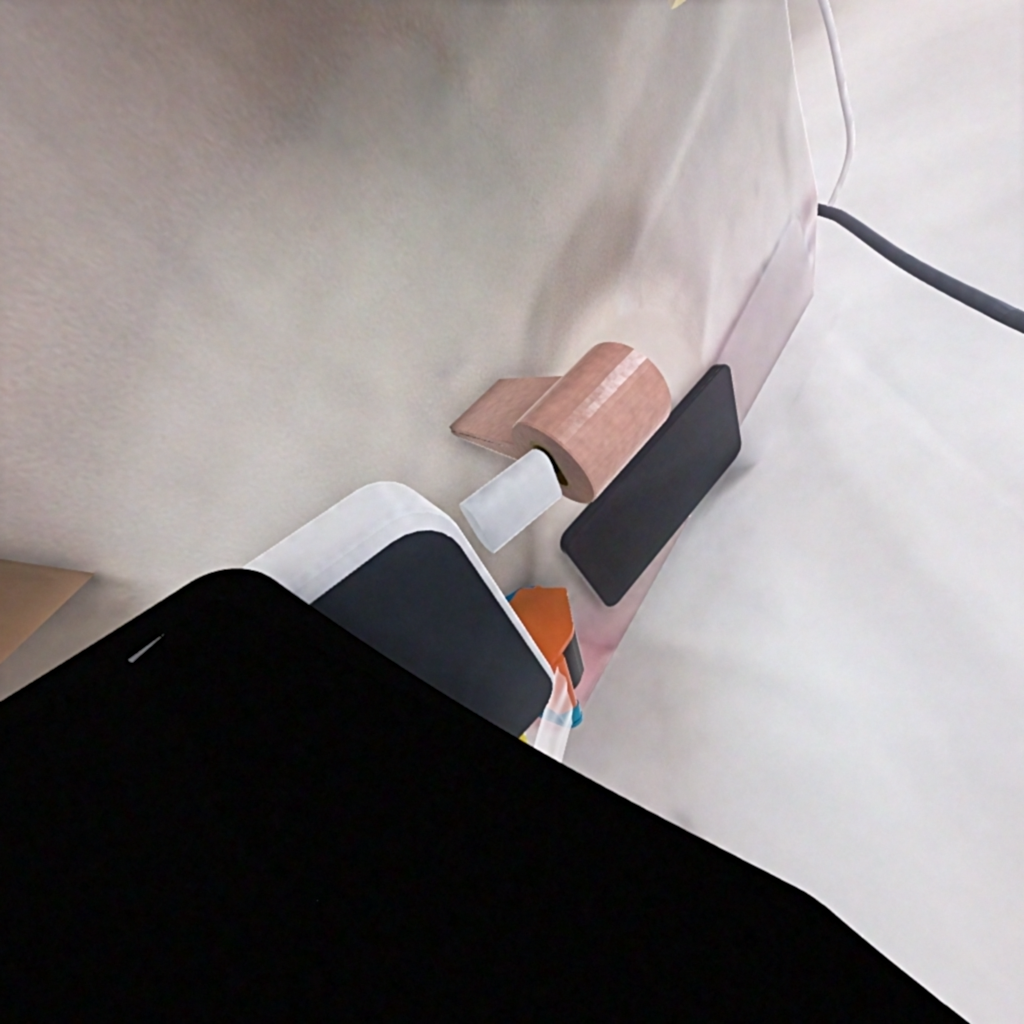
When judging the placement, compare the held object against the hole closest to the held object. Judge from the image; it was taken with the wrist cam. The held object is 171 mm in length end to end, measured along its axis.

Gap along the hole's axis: 4.9 mm
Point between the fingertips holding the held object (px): (319, 713)
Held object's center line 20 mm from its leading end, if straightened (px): (489, 534)
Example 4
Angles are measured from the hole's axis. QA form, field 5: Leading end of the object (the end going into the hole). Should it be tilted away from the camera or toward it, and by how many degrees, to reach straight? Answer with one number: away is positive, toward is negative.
-7°
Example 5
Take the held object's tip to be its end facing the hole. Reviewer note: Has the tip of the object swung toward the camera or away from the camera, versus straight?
The tip has swung 7° away from the camera.
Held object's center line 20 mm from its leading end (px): (483, 525)
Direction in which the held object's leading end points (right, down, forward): [0.74, -0.61, 0.30]
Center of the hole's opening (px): (550, 466)
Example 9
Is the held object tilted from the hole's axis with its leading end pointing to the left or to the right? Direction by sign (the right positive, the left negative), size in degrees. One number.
7
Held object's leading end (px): (546, 474)
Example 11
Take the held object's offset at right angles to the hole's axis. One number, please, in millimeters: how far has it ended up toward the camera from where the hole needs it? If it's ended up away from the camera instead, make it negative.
+7.7 mm
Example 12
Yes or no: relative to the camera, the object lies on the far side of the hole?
No
